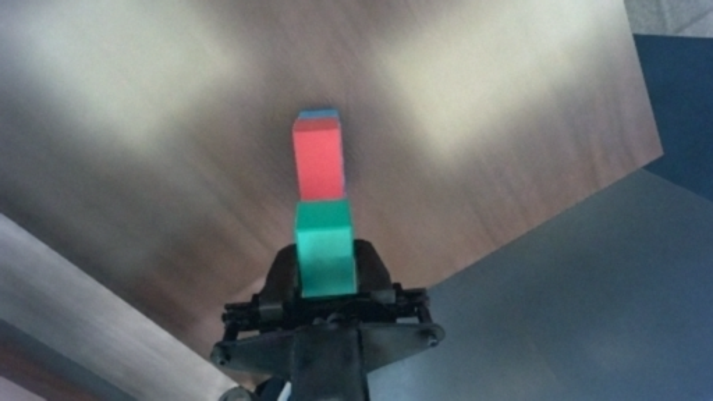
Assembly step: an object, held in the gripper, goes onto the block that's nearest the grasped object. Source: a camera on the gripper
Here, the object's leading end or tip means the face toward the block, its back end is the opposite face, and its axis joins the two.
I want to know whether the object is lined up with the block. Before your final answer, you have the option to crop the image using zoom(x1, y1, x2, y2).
zoom(140, 0, 440, 300)
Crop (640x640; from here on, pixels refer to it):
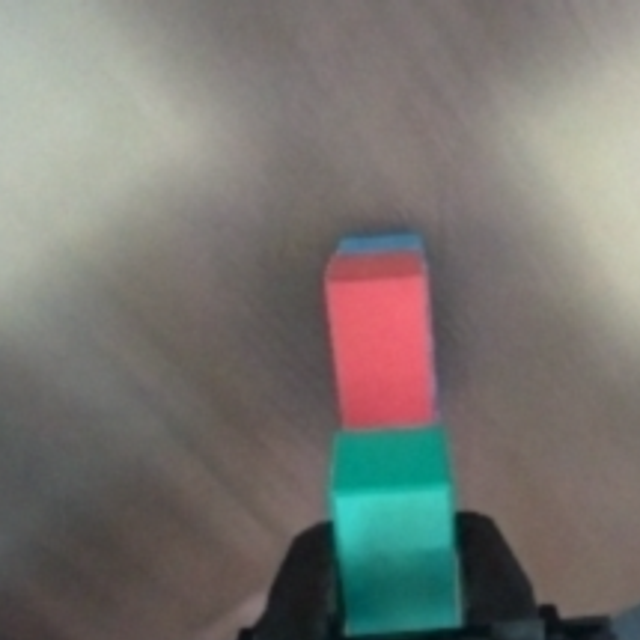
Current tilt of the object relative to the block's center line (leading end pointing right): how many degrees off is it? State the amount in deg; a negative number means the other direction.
0
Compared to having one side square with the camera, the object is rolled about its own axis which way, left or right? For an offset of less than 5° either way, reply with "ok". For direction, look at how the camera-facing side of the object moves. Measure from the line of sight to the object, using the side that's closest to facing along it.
ok
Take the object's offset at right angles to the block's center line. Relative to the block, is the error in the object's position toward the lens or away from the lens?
Away from the lens
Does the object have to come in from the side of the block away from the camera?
Yes
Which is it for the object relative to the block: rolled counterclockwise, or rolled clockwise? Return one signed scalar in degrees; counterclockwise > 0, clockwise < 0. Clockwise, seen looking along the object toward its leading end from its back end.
0
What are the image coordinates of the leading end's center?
[397, 513]
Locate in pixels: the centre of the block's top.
[384, 375]
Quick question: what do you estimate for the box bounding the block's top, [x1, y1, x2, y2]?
[322, 274, 437, 466]
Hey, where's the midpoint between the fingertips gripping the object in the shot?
[398, 547]
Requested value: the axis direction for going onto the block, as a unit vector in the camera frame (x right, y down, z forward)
[-0.09, -0.45, 0.89]
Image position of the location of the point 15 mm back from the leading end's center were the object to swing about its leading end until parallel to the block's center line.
[397, 544]
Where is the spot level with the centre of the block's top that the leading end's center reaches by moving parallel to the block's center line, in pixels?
[396, 469]
